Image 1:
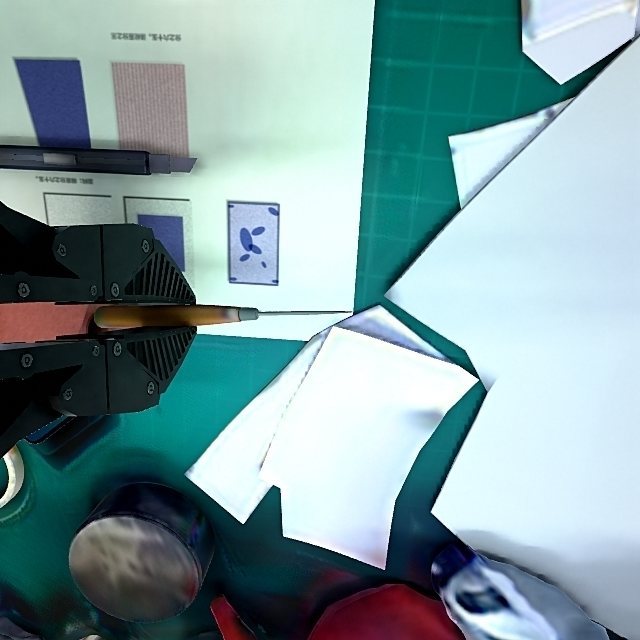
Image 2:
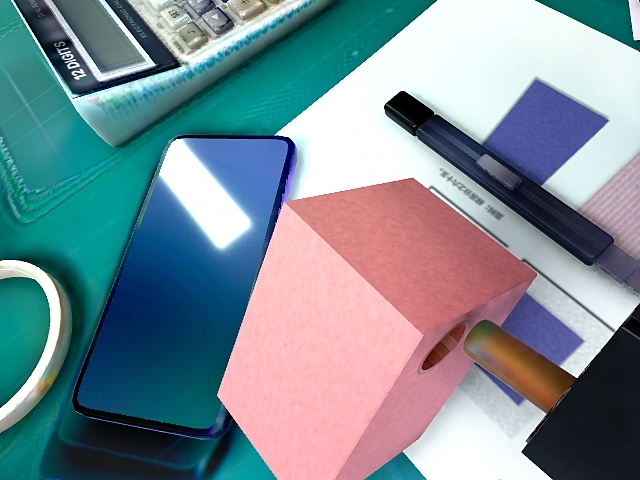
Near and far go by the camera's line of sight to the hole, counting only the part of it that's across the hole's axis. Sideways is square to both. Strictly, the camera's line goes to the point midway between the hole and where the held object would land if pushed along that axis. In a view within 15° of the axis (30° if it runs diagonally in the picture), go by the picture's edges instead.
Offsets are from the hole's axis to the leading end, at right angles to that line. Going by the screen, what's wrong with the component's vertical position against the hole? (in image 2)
It's high
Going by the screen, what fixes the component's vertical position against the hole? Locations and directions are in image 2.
Bring it lower
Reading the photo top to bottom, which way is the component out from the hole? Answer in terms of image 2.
Toward the top
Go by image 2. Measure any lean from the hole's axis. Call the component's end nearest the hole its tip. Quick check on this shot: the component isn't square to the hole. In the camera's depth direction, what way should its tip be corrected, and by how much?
Toward the camera, 5°
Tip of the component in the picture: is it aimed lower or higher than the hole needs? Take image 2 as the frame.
lower
